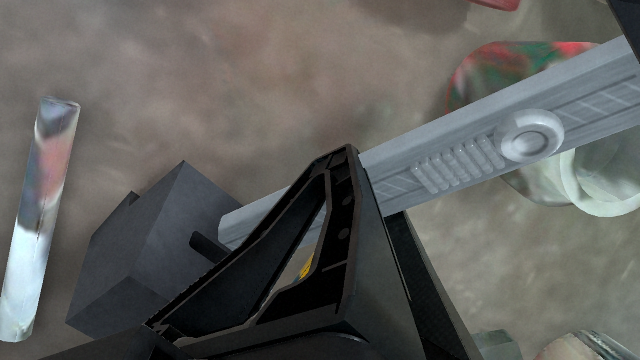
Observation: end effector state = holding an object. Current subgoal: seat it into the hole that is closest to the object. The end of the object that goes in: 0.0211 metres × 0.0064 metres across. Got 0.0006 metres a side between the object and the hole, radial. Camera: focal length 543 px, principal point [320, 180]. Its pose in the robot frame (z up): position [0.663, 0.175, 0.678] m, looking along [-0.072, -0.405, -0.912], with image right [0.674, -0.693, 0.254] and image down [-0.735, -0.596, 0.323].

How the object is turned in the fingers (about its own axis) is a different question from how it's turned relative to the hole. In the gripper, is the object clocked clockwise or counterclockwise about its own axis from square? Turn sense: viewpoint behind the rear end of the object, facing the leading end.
Counterclockwise
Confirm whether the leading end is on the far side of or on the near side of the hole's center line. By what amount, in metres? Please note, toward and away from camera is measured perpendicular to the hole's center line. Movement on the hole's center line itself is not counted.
Near side, 0.0006 m
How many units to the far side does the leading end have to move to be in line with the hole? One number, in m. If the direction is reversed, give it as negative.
0.0006
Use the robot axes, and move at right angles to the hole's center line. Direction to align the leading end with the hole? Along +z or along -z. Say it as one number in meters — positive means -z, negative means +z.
0.0003
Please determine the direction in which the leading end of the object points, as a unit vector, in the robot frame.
[-0.81, 0.12, -0.57]
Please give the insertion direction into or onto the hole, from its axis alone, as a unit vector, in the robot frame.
[-0.87, 0.00, -0.49]
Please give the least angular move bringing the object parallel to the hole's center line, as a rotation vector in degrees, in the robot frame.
[-3, 6, 6]
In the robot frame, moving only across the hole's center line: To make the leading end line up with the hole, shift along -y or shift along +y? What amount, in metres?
-y, 0.0005 m
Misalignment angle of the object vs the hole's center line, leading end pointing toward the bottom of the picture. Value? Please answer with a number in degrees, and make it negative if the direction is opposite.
-9
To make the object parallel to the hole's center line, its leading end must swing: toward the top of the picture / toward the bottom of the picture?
Down
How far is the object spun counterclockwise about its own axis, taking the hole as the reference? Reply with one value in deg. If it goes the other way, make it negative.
5
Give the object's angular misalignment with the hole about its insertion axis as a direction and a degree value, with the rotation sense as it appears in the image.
anticlockwise 5 deg
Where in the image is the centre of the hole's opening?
[216, 255]
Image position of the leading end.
[232, 243]
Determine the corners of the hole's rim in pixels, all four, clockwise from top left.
[194, 229], [243, 264], [238, 280], [187, 245]
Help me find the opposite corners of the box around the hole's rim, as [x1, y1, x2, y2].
[187, 229, 243, 280]
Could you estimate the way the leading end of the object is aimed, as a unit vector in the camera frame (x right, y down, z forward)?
[-0.77, 0.34, 0.53]
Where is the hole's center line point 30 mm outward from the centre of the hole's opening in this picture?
[275, 215]
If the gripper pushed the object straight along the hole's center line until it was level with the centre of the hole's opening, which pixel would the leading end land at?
[215, 255]
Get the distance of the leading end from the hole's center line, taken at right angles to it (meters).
0.0006 m
